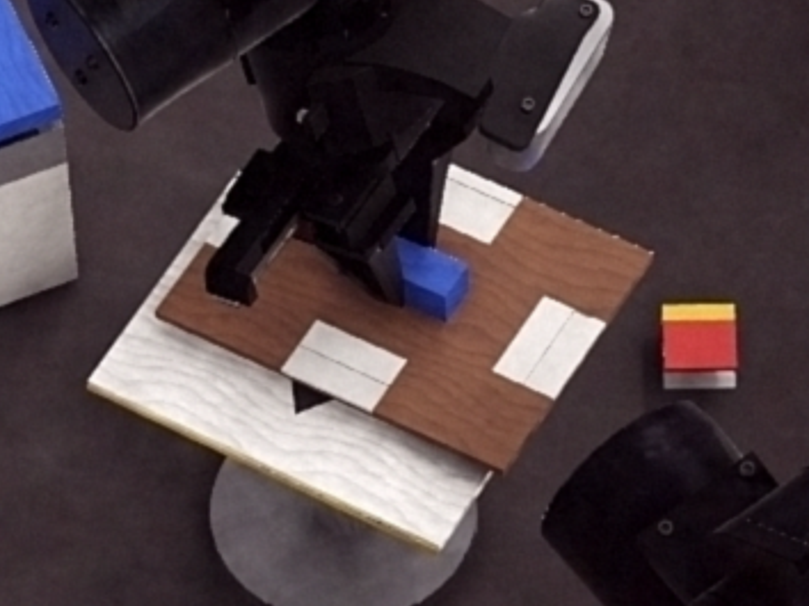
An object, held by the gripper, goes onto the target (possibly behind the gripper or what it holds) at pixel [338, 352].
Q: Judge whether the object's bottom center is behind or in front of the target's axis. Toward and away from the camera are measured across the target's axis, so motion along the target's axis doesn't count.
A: Behind
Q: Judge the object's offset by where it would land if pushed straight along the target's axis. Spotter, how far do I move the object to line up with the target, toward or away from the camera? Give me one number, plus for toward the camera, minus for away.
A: +23 mm
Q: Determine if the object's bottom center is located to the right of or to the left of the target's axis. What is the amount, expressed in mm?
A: Right, 24 mm
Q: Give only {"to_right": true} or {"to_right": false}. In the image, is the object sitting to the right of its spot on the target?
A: {"to_right": true}
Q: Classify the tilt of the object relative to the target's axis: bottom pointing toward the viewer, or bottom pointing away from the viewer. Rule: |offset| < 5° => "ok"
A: ok
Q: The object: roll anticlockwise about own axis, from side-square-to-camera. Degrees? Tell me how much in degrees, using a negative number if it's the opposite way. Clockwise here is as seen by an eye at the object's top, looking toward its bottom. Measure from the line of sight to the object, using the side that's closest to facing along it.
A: -34
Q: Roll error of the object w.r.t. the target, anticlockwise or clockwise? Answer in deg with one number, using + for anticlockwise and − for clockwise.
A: -1
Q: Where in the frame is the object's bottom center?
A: x=403, y=288
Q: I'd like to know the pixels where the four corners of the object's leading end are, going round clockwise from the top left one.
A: x=308, y=108, x=653, y=259, x=503, y=477, x=154, y=317
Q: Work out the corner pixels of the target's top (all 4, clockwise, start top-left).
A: x=240, y=166, x=590, y=324, x=440, y=547, x=86, y=380
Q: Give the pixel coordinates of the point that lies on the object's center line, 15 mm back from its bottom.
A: x=402, y=263
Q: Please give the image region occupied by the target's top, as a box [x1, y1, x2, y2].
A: [86, 166, 590, 547]
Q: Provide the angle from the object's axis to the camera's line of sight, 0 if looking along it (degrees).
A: 36°
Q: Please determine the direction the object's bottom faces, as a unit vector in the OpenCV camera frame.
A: [0.09, 0.61, 0.79]
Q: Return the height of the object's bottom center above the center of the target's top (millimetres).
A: 4 mm
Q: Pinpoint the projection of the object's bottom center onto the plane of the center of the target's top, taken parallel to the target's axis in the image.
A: x=404, y=295
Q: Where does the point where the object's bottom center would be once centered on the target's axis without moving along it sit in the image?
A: x=338, y=345
